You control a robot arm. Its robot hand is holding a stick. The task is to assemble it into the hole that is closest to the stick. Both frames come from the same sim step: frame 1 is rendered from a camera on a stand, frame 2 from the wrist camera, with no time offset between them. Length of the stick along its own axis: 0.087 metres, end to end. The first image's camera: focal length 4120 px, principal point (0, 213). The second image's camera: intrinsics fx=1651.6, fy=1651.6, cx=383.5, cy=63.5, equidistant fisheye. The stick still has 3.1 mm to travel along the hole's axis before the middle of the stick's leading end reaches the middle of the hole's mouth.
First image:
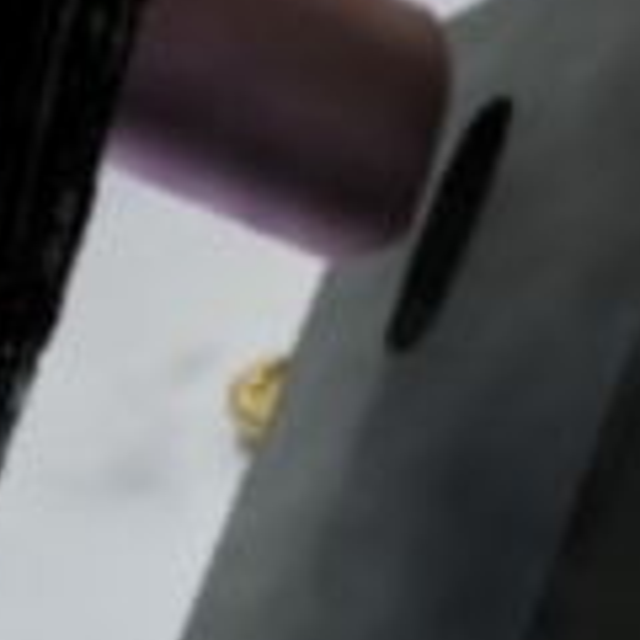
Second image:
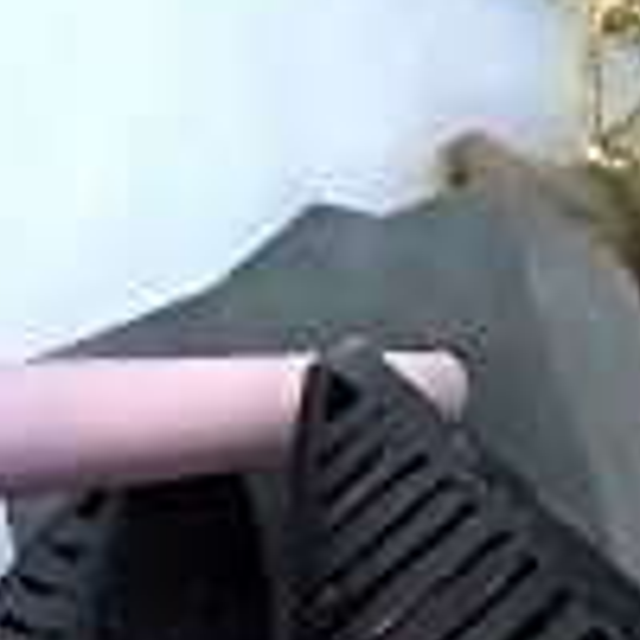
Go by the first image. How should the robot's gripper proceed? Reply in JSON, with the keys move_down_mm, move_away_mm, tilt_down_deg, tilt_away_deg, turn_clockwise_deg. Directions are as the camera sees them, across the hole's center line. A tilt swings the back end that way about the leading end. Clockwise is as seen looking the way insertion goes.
{"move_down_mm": 2.3, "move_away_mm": 0.7, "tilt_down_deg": -3, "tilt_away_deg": 9, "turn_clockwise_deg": 0}
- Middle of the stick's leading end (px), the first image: (416, 150)
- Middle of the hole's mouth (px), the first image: (448, 225)
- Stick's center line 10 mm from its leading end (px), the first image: (220, 62)
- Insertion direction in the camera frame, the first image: [0.88, 0.43, 0.21]
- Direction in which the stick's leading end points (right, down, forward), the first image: [0.86, 0.37, 0.35]
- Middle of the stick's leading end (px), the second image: (409, 400)
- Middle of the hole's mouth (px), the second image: (397, 396)
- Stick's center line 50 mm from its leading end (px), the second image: (14, 435)
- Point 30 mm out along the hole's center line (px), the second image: (224, 341)
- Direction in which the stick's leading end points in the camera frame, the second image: [0.43, 0.14, 0.89]
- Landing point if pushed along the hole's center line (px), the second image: (423, 405)
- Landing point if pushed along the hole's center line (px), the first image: (477, 181)
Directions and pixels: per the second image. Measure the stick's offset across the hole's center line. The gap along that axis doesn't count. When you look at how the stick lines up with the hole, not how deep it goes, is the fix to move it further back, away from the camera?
Yes
